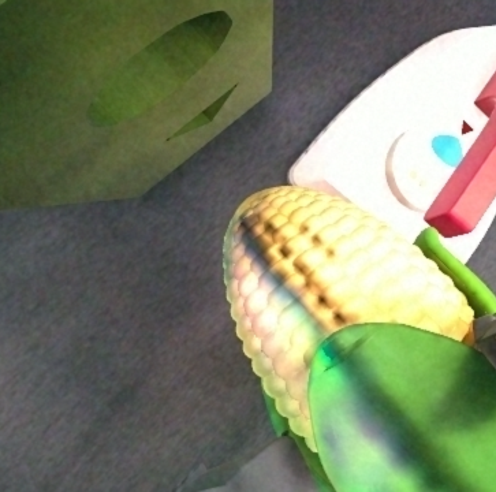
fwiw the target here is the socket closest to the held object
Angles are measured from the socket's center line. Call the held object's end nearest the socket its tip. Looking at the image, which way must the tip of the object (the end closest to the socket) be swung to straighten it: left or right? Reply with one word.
left
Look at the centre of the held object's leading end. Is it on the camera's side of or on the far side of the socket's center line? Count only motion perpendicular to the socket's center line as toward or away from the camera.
Camera's side
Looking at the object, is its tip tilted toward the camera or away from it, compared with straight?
away
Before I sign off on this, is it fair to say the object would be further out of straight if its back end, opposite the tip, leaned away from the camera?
No
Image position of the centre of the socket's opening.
(163, 71)
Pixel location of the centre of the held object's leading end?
(248, 198)
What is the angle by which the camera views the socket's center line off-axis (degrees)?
75
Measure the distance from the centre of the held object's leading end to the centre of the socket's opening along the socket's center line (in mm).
25.3
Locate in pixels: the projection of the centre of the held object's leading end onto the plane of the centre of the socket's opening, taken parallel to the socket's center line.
(143, 82)
